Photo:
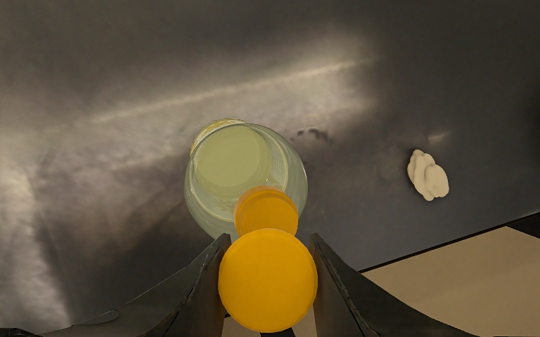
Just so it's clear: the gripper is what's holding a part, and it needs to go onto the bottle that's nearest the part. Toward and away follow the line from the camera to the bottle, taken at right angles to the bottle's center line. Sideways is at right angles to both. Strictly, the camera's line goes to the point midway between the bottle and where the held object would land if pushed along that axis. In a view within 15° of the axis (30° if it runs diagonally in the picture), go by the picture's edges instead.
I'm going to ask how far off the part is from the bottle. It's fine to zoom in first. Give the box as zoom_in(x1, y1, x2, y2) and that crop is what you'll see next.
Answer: zoom_in(150, 147, 340, 337)
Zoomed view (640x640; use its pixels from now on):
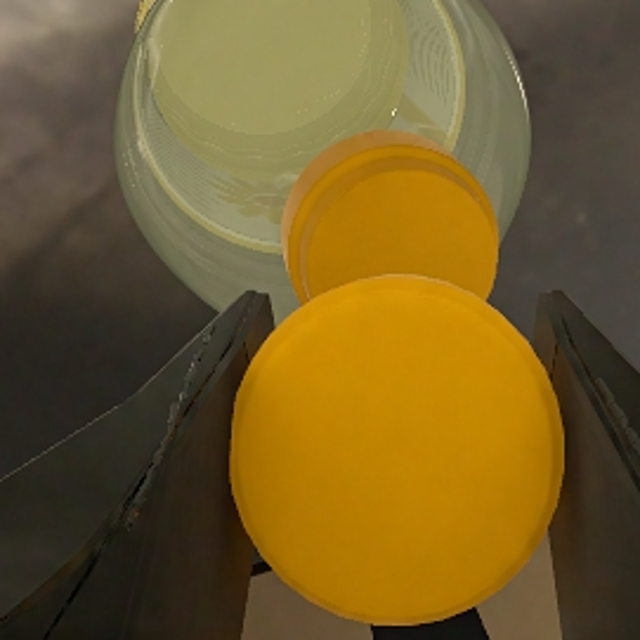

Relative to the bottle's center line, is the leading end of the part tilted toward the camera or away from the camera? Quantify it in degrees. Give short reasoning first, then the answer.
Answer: Leading end at (400, 427)
10 mm back along its center line: (396, 441)
If it were straight, that would be at (419, 472)
The difference has a component of 33.9 px toward the camera
At about 9.05 px/mm, that's 33.9 / 9.05 = 3.7 mm
Its rear end leans asin(3.7 / 10) = 22° that way, so its leading end points away from the camera
Answer: Away, 22°

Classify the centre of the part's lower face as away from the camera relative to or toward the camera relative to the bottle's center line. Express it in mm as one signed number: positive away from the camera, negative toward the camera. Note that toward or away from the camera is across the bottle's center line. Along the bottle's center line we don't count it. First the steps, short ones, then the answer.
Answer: Leading end at (400, 427), bottle at (404, 264)
Gap along the axis ≈ 36.1 mm
Pushed straight on, it lands at (349, 309)
Its miss has a component of 13.7 px away from the camera
Scale that way ≈ 6.81 px/mm
Offset = 13.7 / 6.81 = 2.0 mm
Answer: 2.0

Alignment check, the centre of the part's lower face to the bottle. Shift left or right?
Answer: Right

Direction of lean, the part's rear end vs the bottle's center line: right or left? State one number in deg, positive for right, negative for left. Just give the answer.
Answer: -3

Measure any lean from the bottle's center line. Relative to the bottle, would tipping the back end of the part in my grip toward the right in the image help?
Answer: Yes
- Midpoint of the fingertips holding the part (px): (400, 279)
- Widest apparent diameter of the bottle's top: 197 px
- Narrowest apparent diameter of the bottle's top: 184 px
